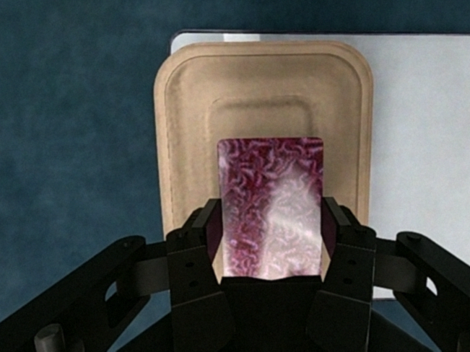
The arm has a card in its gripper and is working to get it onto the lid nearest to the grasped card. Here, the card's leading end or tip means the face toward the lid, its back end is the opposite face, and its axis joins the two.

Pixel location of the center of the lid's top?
(264, 198)
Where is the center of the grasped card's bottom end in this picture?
(274, 213)
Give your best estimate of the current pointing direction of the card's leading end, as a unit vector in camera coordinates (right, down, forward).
[-0.01, -0.18, 0.98]
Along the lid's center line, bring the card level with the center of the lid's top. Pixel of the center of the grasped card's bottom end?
(273, 199)
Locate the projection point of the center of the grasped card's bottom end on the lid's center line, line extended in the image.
(263, 212)
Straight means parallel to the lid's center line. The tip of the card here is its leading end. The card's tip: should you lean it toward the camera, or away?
away
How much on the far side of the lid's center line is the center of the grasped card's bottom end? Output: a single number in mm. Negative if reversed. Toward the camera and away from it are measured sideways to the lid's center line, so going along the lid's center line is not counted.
+0.8
